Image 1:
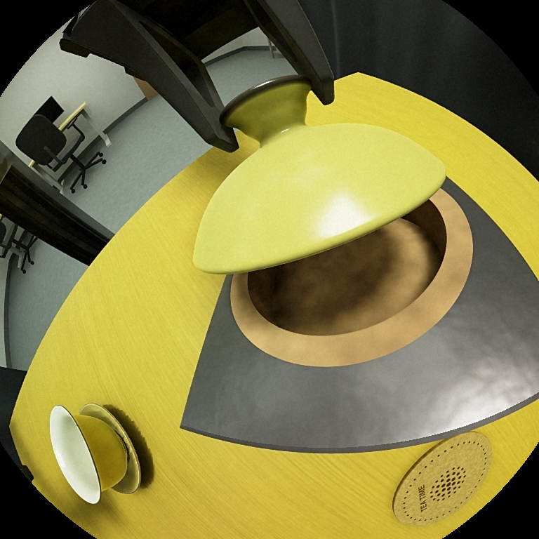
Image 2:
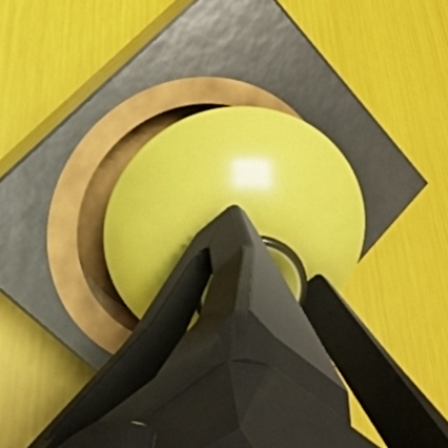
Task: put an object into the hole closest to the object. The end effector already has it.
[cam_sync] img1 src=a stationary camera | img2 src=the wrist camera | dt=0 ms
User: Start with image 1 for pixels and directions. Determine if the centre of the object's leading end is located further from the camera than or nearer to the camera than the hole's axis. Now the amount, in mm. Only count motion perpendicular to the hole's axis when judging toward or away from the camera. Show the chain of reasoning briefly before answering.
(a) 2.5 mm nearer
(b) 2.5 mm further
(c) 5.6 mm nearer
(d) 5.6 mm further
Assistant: Image 1: leading end at [312, 198], hole at [337, 236]
Image 2: leading end at [237, 231], hole at [202, 224]
Let g be the gap along the axis, d the offset away from image 1's camera, and s the offset to the right in image 1
s ≈ -2.0 mm
In image 1 it looks 13.1 mm out along the axis: 0.81 g + 0.59 d + 0.01 s = 13.1
In image 2 it looks 5.9 mm across the axis (right is positive): -0.98 d - 0.2 s = 5.9
Solving: g = 20.3 mm, d = -5.6 mm
Answer: c
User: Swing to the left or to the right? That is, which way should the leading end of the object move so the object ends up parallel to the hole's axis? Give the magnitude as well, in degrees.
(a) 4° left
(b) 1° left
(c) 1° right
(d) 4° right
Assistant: d
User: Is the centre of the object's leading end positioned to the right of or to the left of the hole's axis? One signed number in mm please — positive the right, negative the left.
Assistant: -2.0
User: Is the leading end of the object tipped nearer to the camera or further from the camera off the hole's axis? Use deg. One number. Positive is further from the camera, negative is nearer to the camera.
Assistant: -14
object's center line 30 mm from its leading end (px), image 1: [268, 107]
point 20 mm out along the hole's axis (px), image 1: [315, 190]
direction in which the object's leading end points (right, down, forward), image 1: [0.43, 0.81, 0.40]
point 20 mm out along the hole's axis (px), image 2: [220, 243]
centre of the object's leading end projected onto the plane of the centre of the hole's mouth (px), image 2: [218, 212]
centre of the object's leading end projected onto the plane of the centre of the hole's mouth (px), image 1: [336, 247]
